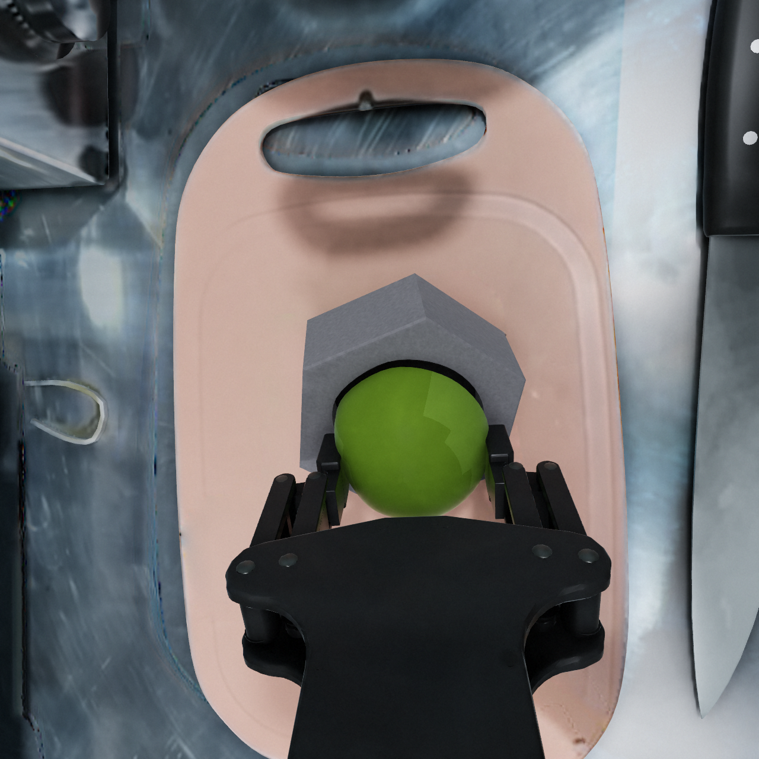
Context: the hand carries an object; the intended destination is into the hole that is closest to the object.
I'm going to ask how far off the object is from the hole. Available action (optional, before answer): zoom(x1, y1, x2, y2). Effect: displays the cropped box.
zoom(260, 300, 510, 550)
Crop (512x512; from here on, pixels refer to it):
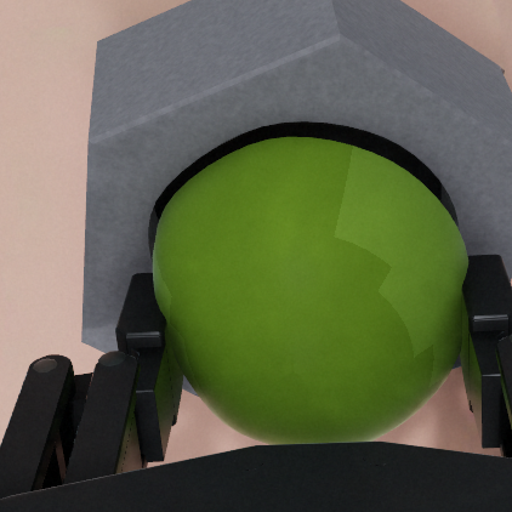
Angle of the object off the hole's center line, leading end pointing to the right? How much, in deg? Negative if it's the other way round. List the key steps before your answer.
Leading end at [310, 281]
20 mm back along its center line: [303, 353]
If it were straight, that would be at [323, 364]
The difference has a component of 18.4 px to the left
At about 6.41 px/mm, that's 18.4 / 6.41 = 2.9 mm
Its tail end leans asin(2.9 / 20) = 8° that way, so its leading end points to the right
Final answer: 8
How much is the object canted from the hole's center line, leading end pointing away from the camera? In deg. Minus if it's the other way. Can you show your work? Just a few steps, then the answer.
Leading end at [310, 281]
20 mm back along its center line: [303, 353]
If it were straight, that would be at [323, 364]
The difference has a component of 12.1 px nearer to the camera
At about 4.68 px/mm, that's 12.1 / 4.68 = 2.6 mm
Its tail end leans asin(2.6 / 20) = 7° that way, so its leading end points further from the camera
Final answer: 7
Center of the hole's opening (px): [304, 258]
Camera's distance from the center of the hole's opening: 21.1 cm
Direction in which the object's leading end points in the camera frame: [0.11, -0.47, 0.88]
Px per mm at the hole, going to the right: 5.8
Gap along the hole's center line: 5.9 mm
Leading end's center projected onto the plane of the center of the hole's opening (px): [307, 260]
